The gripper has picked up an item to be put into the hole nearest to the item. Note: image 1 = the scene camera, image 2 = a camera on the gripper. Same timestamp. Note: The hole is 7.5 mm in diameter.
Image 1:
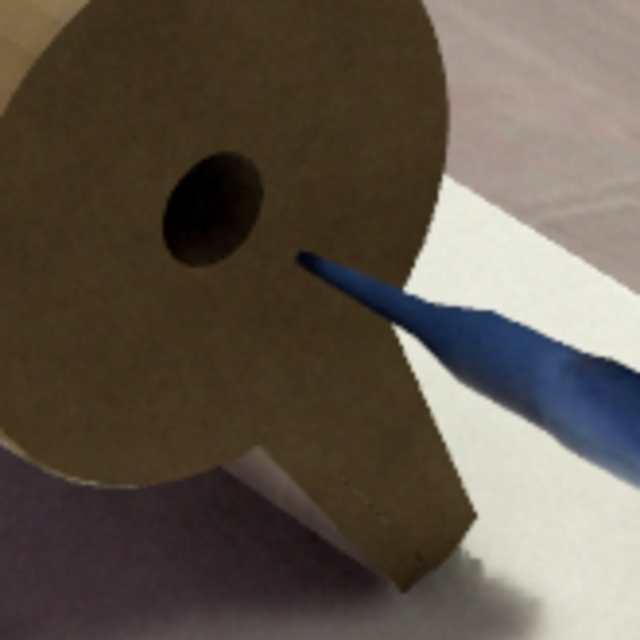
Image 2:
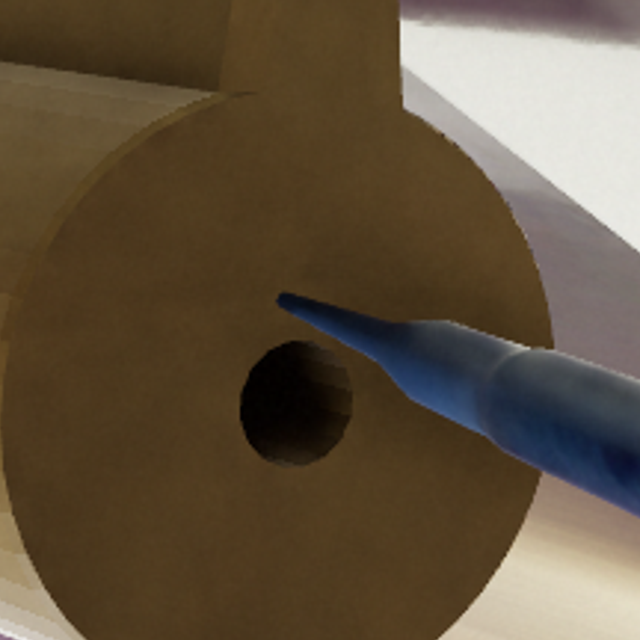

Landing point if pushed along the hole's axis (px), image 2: (267, 296)
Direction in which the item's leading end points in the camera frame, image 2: [-0.66, -0.24, 0.71]
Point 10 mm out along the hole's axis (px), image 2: (391, 429)
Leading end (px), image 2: (284, 300)
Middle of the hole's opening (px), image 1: (213, 209)
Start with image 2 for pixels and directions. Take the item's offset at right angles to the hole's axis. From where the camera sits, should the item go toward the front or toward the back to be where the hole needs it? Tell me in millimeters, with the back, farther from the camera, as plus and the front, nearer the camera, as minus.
+3.7 mm
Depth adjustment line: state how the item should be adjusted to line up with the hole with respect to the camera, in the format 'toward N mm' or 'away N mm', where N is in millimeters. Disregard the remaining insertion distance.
away 3.7 mm
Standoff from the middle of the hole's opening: 1.9 mm
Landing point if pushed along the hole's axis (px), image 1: (282, 245)
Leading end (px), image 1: (301, 258)
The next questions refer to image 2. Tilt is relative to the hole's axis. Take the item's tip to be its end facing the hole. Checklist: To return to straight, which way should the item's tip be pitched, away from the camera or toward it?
The tip should be pitched 2° toward the camera.
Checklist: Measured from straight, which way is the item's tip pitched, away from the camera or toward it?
The tip is pitched 2° away from the camera.
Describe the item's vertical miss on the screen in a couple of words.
Too far up
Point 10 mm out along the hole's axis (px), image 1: (317, 276)
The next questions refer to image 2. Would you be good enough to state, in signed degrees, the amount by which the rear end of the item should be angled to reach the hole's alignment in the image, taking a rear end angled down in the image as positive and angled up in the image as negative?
-5°
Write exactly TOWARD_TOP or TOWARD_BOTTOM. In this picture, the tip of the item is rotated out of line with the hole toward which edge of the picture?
TOWARD_TOP
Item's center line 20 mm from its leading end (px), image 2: (465, 375)
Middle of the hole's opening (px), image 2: (297, 404)
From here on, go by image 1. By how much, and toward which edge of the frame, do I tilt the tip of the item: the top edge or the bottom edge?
4° toward the top edge
